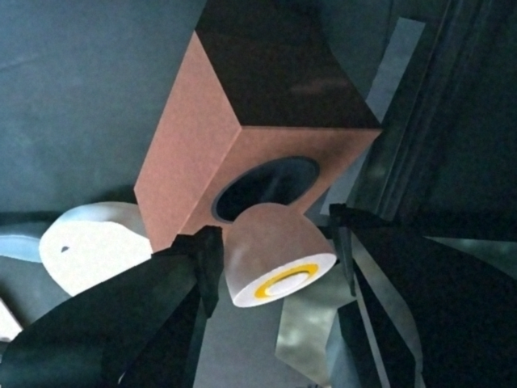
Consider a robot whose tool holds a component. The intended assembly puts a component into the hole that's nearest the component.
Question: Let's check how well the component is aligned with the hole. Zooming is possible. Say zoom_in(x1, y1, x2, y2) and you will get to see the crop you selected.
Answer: zoom_in(110, 130, 320, 340)
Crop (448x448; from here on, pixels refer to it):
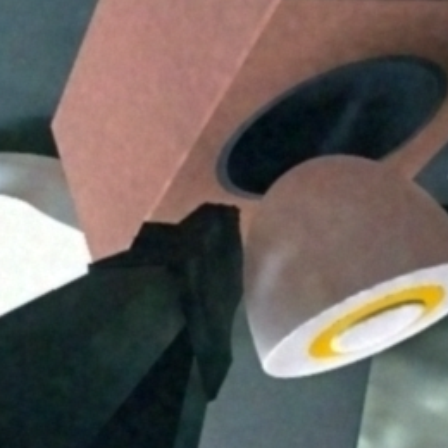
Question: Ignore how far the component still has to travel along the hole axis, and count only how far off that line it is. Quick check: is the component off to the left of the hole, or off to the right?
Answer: It's off to the left.
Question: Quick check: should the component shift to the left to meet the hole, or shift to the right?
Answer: It should shift to the right.
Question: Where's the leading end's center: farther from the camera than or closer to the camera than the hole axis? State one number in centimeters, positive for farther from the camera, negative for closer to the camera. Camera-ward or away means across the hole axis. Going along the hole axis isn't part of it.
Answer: +0.07
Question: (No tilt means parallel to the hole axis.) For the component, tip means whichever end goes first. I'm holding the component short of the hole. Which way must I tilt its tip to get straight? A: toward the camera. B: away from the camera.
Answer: A
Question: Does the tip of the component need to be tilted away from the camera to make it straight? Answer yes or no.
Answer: no
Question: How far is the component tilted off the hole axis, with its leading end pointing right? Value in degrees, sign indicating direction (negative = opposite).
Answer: -0.4
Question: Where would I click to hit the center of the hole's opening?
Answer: (334, 134)
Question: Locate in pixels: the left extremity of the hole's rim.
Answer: (230, 181)
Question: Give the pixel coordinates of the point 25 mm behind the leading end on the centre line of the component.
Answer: (365, 301)
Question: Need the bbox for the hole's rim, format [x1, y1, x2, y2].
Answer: [227, 62, 437, 194]
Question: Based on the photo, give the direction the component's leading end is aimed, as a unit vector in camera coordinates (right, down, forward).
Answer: [-0.38, -0.81, 0.45]
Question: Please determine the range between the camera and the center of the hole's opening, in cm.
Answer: 14.8 cm
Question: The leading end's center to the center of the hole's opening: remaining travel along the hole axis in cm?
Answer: 0.36 cm
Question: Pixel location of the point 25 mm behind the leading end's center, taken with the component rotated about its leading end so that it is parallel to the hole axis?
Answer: (364, 302)
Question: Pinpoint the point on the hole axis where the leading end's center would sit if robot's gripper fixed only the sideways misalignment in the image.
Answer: (342, 151)
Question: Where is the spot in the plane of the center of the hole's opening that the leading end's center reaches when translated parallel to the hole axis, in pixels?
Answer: (297, 152)
